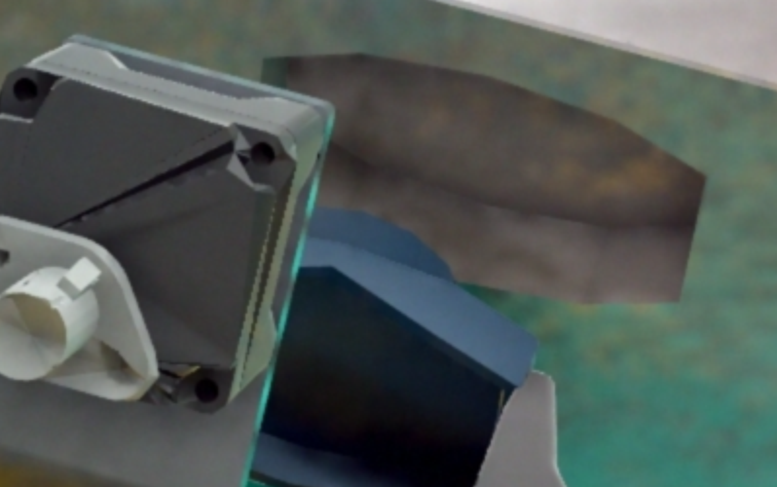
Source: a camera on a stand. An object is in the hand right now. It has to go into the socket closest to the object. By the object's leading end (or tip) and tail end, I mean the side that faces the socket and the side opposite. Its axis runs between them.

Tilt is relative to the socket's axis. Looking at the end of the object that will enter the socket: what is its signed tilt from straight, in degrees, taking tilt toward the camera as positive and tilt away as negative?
-9°
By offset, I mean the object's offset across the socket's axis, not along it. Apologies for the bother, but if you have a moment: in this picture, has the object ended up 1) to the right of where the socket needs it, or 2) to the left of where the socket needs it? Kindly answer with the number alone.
2
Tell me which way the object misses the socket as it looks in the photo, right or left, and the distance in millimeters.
Left, 8.9 millimeters
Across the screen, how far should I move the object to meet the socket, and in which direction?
8.9 mm to the right
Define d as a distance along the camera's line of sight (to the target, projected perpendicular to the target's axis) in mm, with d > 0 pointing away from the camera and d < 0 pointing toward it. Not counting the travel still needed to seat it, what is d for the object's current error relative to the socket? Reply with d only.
16.8
